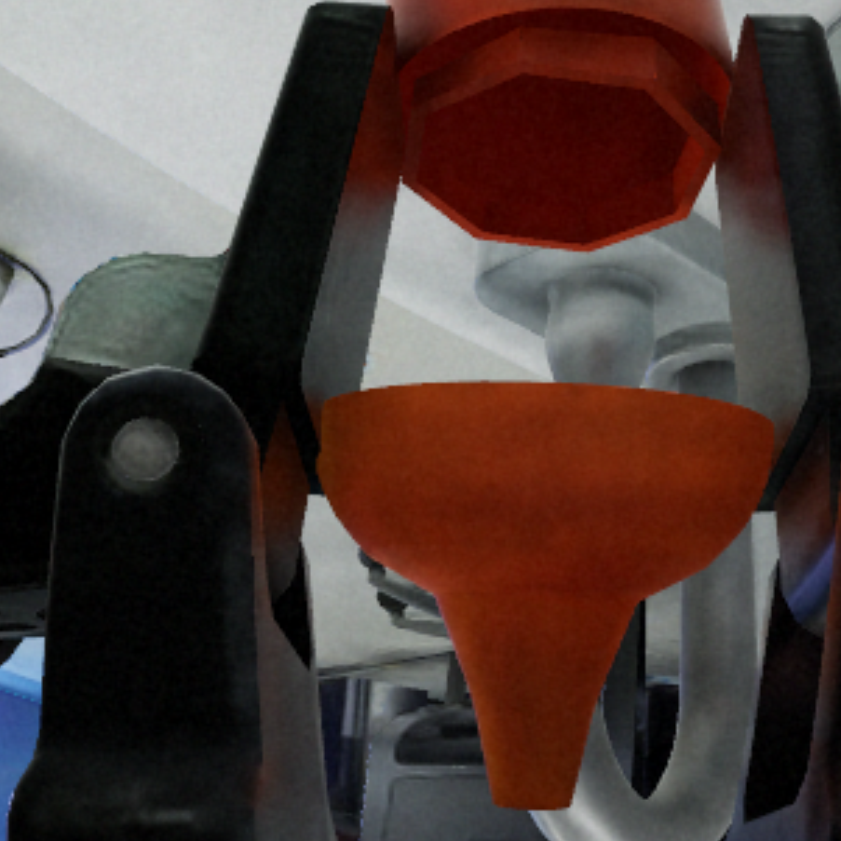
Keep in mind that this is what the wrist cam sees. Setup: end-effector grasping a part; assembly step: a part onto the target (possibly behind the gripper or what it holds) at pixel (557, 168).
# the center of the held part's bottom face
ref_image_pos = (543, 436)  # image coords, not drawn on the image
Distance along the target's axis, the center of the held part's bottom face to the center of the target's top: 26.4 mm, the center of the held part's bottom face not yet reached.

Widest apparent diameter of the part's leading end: 466 px
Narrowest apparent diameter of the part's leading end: 106 px
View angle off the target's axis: 54°
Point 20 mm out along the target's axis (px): (548, 365)
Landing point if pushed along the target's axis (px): (556, 167)
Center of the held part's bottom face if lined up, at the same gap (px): (545, 437)

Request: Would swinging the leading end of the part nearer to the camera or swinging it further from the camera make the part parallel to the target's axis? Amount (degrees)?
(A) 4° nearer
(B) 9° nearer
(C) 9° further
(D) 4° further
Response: C

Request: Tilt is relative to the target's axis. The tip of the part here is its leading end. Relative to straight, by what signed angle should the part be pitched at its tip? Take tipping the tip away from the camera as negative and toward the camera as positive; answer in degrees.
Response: -9°

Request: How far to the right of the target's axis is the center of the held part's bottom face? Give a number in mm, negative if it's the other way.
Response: -0.1

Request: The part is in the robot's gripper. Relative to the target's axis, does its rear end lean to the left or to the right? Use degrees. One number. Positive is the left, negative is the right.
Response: 1
